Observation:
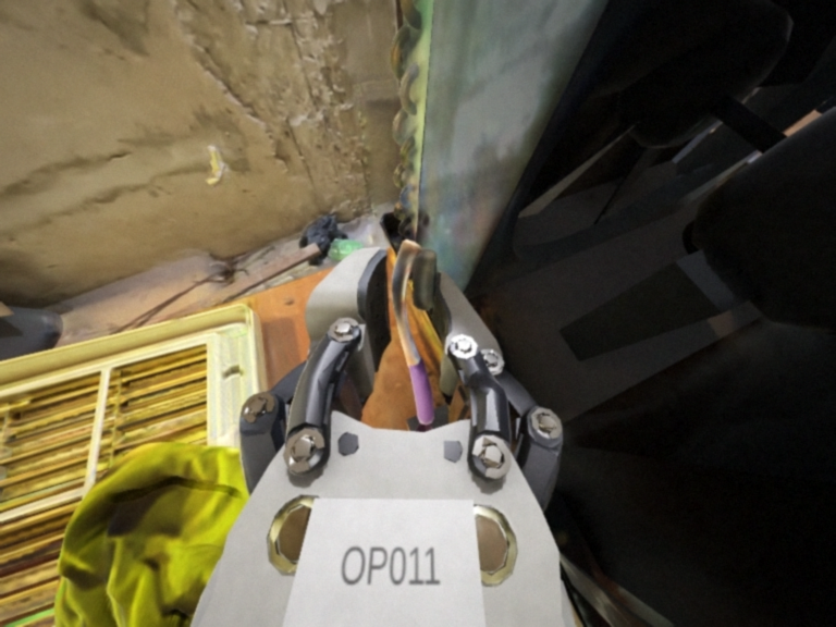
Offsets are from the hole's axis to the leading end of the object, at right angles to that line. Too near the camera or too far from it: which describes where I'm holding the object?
Too far from it.
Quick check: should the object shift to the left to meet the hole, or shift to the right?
It should shift to the left.
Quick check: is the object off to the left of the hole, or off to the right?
It's off to the right.
